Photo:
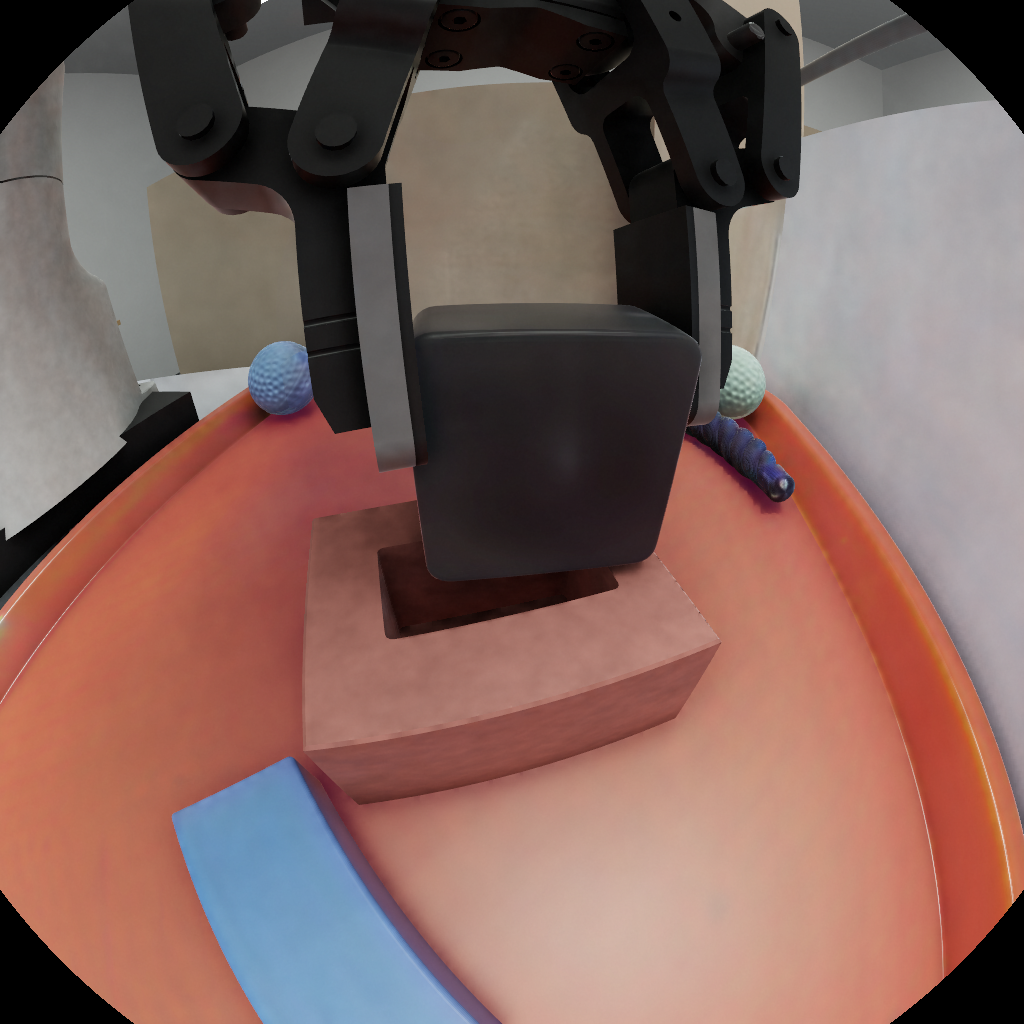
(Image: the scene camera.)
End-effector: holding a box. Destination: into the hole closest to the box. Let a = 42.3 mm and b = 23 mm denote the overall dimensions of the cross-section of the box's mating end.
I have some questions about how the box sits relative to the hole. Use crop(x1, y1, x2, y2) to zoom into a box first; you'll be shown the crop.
crop(250, 230, 760, 740)
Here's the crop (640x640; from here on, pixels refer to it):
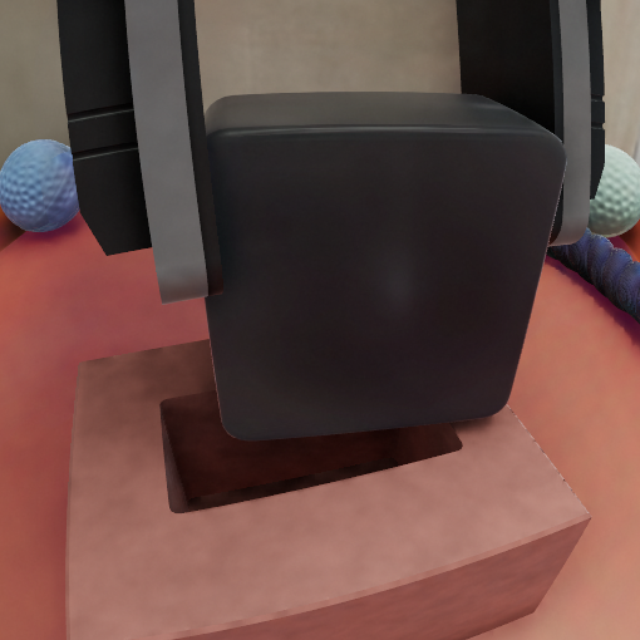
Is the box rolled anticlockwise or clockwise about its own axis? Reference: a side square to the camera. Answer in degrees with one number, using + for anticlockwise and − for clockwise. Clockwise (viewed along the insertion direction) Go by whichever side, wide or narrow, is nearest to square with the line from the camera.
13
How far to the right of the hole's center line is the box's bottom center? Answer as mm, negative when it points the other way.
8.3
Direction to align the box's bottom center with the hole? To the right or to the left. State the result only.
Left
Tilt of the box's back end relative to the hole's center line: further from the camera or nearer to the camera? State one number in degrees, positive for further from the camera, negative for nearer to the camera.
0
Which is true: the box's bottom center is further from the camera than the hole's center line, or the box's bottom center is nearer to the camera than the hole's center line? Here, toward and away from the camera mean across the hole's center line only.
Further
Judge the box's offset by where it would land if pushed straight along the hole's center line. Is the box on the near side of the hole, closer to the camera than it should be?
No
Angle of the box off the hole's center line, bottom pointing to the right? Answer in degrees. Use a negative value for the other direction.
-1
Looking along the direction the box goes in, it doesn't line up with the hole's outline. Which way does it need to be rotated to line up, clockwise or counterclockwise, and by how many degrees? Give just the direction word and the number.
counterclockwise 8
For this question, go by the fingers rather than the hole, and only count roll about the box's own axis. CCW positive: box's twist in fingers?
-11°
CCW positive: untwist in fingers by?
+11°
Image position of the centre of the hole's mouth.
[304, 425]
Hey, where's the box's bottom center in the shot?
[358, 383]
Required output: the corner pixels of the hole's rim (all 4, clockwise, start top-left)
[158, 400], [404, 354], [466, 448], [170, 515]
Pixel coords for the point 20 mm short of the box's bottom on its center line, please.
[366, 272]
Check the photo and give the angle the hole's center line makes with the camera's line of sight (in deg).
45°
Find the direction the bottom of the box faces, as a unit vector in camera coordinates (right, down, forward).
[-0.02, 0.79, 0.61]
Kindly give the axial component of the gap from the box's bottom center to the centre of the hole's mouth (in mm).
2.5 mm
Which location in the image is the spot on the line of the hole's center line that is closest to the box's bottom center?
[303, 413]
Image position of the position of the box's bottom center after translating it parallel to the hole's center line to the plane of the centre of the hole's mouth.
[357, 395]
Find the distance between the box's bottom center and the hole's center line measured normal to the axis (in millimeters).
10.9 mm
